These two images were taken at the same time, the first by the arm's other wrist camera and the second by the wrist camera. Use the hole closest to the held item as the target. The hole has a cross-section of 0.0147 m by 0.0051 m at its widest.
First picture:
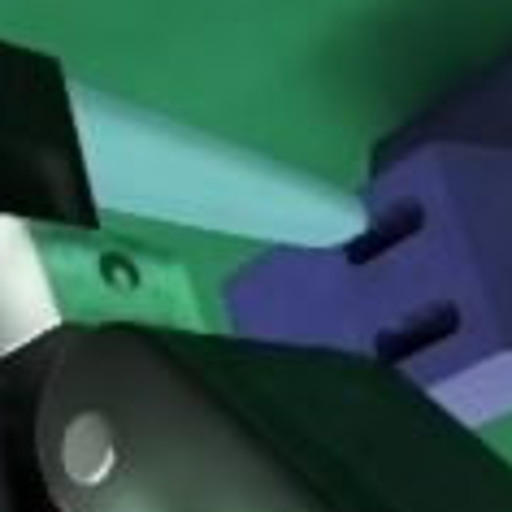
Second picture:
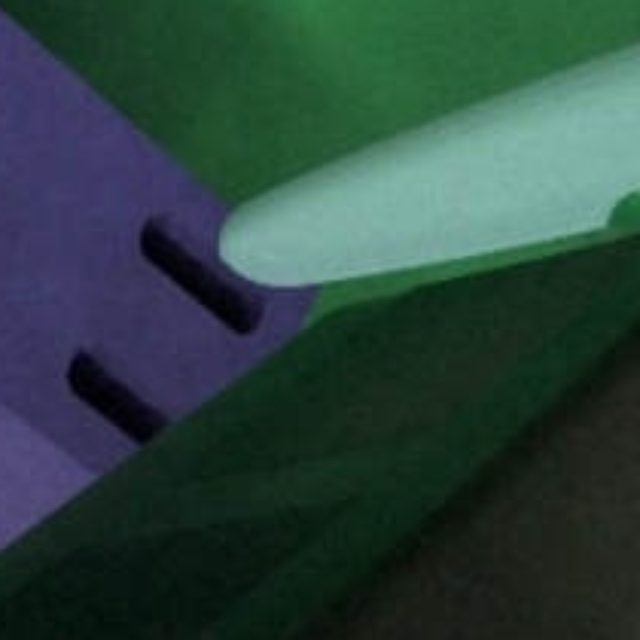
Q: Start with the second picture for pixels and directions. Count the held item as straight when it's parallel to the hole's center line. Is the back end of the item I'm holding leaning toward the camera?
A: No.
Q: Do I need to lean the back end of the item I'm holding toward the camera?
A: Yes.
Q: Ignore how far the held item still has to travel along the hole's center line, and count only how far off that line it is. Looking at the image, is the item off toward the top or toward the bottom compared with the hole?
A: It's off toward the top of the image.
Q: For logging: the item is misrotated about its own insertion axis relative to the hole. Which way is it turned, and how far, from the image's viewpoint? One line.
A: counterclockwise 3 degrees
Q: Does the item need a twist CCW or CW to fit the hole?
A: It needs a 3° twist CW.
